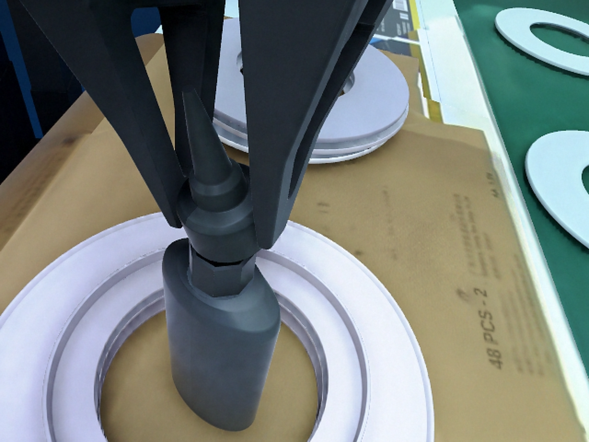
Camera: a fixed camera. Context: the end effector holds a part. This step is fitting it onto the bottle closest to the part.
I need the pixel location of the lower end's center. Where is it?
(231, 225)

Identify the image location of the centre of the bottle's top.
(223, 244)

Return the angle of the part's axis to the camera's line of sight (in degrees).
36

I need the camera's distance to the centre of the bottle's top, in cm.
14.1 cm

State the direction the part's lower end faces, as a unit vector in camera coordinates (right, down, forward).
[0.06, 0.57, 0.82]

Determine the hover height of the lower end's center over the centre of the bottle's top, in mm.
4.2

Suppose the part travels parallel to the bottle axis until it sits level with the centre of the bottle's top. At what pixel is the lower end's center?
(230, 235)

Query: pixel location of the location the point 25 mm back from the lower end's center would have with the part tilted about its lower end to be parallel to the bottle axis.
(236, 162)

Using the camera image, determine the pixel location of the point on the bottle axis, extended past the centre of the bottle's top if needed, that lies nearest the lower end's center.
(223, 235)

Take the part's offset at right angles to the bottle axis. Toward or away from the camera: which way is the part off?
Away from the camera

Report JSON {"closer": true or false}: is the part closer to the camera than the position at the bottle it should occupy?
{"closer": false}

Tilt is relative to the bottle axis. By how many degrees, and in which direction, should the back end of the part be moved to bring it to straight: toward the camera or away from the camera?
9°, away from the camera

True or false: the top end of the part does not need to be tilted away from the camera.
False

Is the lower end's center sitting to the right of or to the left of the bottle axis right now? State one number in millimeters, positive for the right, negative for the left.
+1.9

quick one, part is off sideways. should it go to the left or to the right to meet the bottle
to the left

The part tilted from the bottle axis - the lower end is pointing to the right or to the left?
Right

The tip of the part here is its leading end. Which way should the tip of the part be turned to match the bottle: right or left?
Left

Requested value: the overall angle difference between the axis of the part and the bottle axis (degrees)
15
